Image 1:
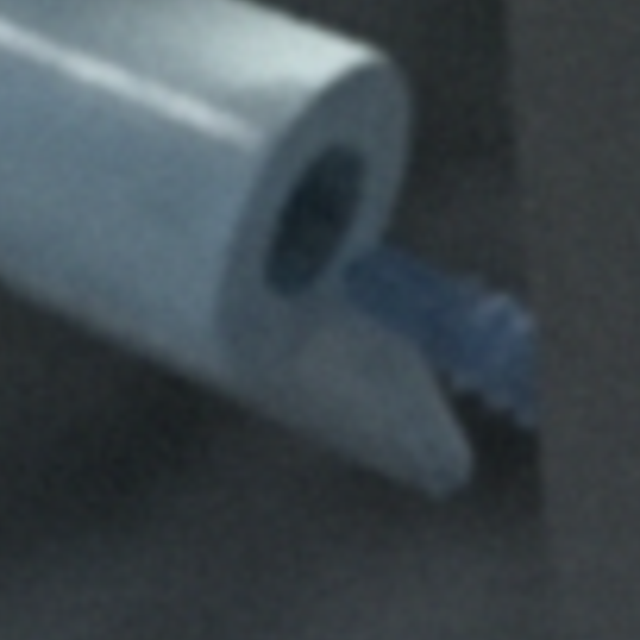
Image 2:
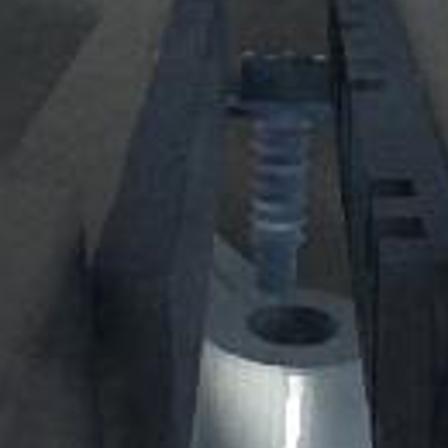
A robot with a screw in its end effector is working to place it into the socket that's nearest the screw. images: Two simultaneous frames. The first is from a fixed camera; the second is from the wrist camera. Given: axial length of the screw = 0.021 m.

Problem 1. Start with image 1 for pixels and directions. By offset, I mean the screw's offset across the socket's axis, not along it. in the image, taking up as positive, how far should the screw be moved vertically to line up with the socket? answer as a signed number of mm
+1.3 mm
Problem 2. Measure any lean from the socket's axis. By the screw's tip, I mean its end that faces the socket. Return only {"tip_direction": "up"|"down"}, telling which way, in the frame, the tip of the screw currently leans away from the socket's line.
{"tip_direction": "up"}
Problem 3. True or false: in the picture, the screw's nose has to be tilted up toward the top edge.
False
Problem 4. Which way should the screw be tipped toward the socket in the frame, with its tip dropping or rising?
dropping
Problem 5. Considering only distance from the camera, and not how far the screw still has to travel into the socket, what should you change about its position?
Move it closer to the camera
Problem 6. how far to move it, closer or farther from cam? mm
closer, 3.9 mm
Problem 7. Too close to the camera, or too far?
Too far.
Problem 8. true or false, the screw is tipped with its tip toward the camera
true
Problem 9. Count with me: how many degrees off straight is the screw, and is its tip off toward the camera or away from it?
7 degrees, toward the camera.
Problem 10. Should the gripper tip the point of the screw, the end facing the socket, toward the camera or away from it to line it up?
Away from it
